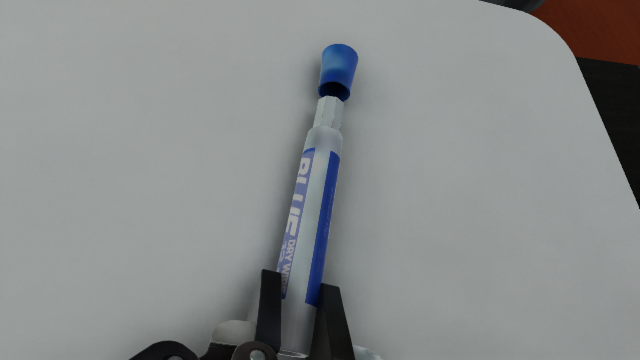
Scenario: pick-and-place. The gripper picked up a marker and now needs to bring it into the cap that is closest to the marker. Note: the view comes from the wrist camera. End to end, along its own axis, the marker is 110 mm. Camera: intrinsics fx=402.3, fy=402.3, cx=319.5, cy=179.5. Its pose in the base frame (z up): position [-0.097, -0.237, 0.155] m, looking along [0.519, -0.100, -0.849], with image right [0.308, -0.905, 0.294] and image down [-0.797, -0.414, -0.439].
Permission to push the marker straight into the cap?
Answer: Yes. It's lined up and straight, so push it straight in.

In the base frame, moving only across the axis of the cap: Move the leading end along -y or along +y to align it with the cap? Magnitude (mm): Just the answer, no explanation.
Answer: 0 mm

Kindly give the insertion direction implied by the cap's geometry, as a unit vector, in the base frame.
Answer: [0.98, 0.17, 0.00]

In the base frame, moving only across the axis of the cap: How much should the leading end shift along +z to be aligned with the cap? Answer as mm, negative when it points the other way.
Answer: 0

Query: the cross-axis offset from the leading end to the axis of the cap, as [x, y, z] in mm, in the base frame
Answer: [0.1, -0.3, 0.2]
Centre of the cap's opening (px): (334, 92)
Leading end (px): (331, 104)
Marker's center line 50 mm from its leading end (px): (313, 197)
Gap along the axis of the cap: 8 mm
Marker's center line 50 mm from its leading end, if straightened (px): (314, 197)
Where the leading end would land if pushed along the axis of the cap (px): (333, 92)
